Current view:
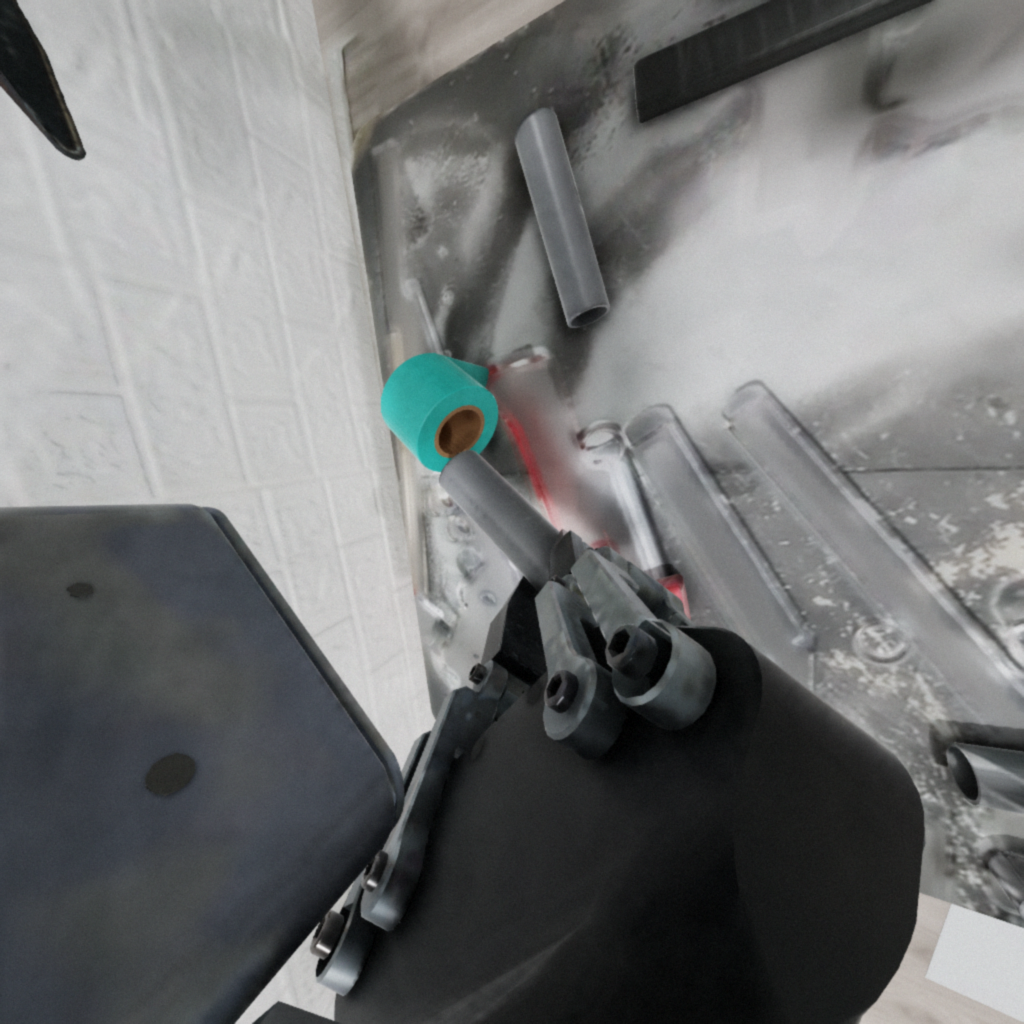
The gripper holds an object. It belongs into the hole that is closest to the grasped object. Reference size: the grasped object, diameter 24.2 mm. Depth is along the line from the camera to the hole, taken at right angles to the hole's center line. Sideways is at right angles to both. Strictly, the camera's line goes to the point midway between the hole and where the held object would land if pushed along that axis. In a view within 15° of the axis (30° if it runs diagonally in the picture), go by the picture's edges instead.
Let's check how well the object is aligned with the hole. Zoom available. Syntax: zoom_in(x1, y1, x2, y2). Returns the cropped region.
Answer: zoom_in(350, 370, 580, 600)
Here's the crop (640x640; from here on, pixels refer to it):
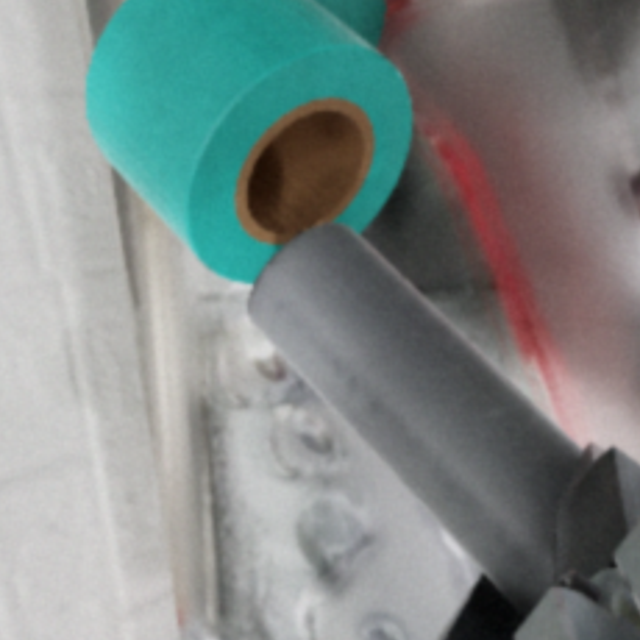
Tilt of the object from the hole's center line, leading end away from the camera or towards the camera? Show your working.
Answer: If it were straight, the object would be seen about 54° from end-on
It's seen about 58° from end-on
Its tail end leans 58 - 54 = 4° away from the camera, so its leading end points towards the camera
Answer: Towards
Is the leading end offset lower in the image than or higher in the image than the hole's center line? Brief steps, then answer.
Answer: Leading end at (305, 279), hole at (307, 174)
Gap along the axis ≈ 13.2 mm
Pushed straight in, it lands at (263, 236)
Its miss has a component of 75.3 px down in the image
Scale that way ≈ 5.58 px/mm
Offset = 75.3 / 5.58 = 13.5 mm
Answer: Lower
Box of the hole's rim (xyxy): [246, 110, 363, 233]
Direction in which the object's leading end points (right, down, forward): [-0.66, -0.66, 0.37]
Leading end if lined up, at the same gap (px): (351, 215)
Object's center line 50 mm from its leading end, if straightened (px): (493, 469)
